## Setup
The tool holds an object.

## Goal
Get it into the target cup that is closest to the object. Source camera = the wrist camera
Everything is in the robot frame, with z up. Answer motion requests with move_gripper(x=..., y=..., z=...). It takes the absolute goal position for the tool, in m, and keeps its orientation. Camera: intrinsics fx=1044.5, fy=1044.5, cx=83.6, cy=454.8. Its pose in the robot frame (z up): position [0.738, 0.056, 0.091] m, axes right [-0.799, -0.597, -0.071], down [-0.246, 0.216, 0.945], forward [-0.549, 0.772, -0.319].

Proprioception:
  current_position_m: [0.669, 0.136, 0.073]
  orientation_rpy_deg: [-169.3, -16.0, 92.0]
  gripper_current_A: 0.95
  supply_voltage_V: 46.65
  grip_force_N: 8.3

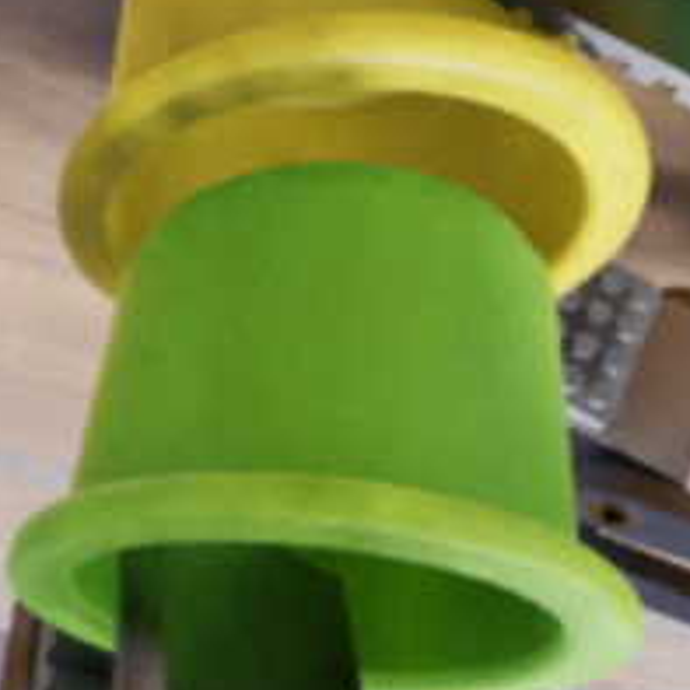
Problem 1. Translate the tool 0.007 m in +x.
move_gripper(x=0.676, y=0.136, z=0.073)

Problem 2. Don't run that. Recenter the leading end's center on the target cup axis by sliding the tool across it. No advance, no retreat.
move_gripper(x=0.668, y=0.136, z=0.073)
